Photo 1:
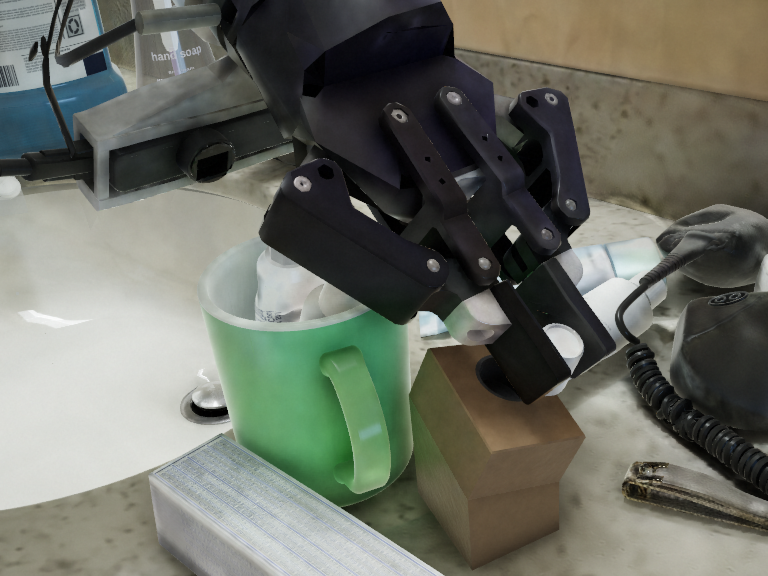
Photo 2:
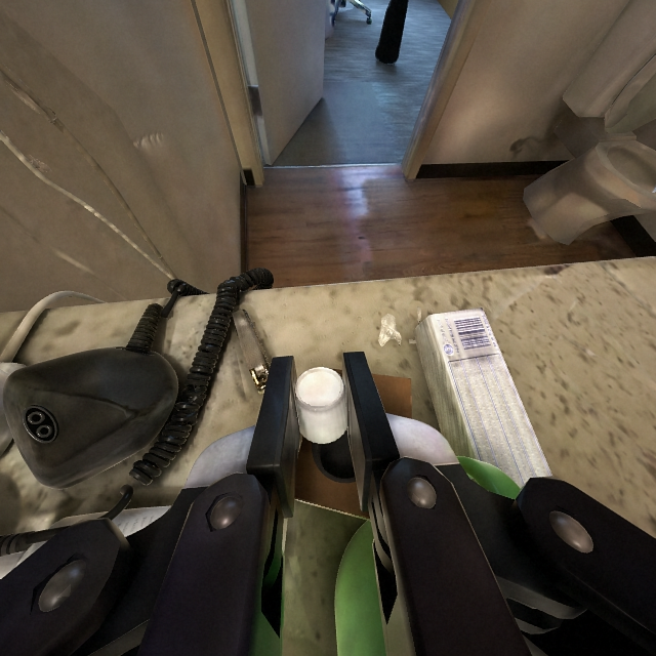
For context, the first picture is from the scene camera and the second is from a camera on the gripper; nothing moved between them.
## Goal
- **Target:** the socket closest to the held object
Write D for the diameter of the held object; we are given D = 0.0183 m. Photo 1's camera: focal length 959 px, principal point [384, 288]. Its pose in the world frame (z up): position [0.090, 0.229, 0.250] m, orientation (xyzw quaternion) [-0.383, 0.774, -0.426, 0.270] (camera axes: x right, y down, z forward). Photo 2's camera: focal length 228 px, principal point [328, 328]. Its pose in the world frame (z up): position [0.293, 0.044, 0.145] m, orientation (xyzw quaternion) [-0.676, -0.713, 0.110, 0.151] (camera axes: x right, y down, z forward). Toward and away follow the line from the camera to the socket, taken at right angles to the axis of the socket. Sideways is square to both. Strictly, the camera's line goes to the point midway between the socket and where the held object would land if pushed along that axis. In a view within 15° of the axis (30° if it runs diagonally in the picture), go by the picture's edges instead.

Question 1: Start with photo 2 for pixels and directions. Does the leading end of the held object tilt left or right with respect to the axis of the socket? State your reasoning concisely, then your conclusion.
Leading end at [322, 418]
10 mm back along its center line: [321, 403]
If it were straight, that would be at [318, 406]
The difference has a component of 4.1 px right
At about 3.15 px/mm, that's 4.1 / 3.15 = 1.3 mm
Its rear end leans asin(1.3 / 10) = 7° that way, so its leading end points left
Answer: Left
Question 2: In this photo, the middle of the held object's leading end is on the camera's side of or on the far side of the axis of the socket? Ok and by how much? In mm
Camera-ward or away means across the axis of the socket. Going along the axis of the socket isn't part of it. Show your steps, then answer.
Photo 2: leading end at [322, 418], socket at [343, 444]
Photo 1: leading end at [540, 375], socket at [506, 377]
Let g be the gap along the axis, d the offset away from photo 2's camera, and s the offset to the right in photo 2
s ≈ -4.0 mm
In photo 2 it looks 10.0 mm out along the axis: 0.25 g + 0.96 d + 0.09 s = 10.0
In photo 1 it looks 5.8 mm out along the axis: 0.77 g - 0.13 d - 0.62 s = 5.8
Solving: g = 5.9 mm, d = 9.3 mm
Answer: 9.3 mm to the far side
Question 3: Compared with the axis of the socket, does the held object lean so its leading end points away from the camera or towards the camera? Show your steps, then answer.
If it were straight, the held object would be seen about 21° from end-on
It's seen about 27° from end-on
Its rear end leans 27 - 21 = 6° away from the camera, so its leading end points towards the camera
Answer: Towards
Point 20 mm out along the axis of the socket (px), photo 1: [527, 335]
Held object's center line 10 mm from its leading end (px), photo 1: [551, 357]
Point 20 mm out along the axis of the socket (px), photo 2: [338, 425]
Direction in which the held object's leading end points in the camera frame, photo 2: [0.03, 0.74, 0.67]
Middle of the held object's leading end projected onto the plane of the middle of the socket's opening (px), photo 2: [324, 423]
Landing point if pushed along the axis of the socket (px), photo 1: [534, 386]
